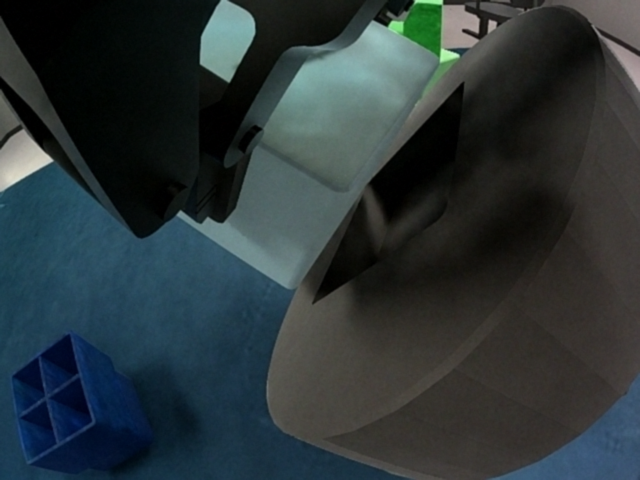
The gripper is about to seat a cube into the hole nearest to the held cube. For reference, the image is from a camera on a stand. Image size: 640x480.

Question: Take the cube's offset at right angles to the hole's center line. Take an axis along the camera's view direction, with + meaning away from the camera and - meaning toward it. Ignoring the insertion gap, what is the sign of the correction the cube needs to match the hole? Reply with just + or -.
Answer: +
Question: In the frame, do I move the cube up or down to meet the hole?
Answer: up
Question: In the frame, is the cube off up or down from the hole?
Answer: down
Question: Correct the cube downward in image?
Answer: No
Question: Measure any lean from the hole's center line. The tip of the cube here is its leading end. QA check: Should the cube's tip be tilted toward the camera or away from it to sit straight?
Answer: The tip should be tilted 10° away from the camera.
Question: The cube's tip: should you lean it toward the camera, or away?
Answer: away
